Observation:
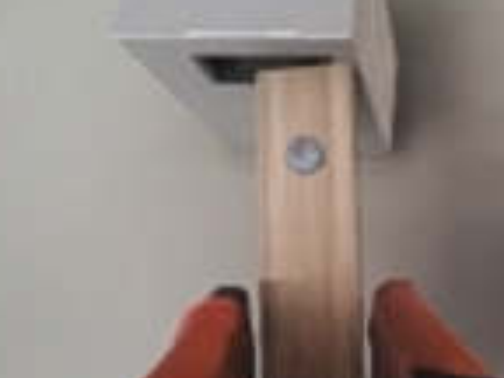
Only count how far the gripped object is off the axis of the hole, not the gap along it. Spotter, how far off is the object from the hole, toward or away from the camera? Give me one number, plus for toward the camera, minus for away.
+4.5 mm

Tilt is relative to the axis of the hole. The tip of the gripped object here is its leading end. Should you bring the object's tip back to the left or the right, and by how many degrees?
The right, 7.9°

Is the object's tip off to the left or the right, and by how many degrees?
The left, 7.9°

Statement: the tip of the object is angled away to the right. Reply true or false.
false

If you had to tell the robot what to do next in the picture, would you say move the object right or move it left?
I'd say move it left.

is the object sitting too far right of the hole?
yes

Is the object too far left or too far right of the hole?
right

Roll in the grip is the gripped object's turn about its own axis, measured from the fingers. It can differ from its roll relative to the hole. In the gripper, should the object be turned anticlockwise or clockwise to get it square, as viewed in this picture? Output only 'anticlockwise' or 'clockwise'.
clockwise

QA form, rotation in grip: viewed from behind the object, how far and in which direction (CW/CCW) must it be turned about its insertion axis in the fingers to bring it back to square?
9.5° CW

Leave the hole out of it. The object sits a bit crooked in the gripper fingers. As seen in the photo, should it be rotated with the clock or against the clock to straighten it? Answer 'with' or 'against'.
with
